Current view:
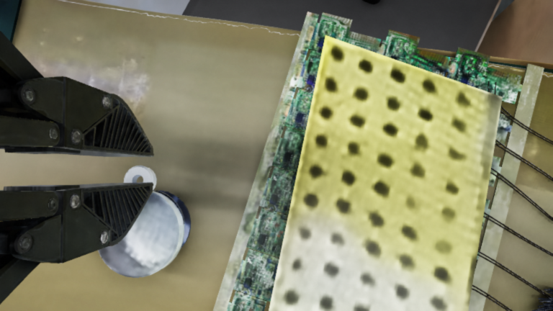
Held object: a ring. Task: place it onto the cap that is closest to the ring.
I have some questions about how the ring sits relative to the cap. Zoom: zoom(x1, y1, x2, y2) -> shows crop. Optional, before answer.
zoom(0, 0, 310, 310)
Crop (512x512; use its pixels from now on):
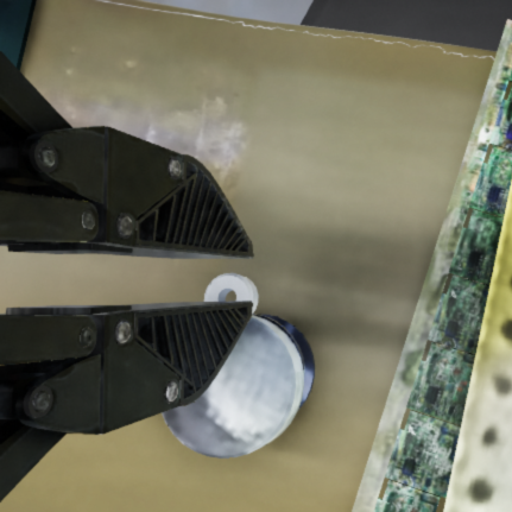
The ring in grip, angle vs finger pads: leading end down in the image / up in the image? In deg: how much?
7° down
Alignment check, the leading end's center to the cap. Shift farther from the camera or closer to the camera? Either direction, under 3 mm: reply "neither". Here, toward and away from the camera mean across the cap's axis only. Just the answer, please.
Farther
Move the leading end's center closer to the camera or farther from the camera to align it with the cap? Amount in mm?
5.8 mm farther
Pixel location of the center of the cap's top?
(224, 385)
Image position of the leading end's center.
(234, 299)
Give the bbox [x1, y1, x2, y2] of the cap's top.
[155, 313, 294, 458]
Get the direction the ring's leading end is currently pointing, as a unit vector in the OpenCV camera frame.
[0.08, 0.17, 0.98]
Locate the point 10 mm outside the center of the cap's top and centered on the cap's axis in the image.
(209, 388)
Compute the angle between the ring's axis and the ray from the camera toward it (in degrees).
25
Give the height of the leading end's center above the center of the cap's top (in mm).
4.7
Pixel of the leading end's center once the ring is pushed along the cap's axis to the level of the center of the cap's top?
(240, 299)
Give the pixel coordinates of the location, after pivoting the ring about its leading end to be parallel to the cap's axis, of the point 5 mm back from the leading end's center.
(227, 298)
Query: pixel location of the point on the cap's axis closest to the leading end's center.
(217, 386)
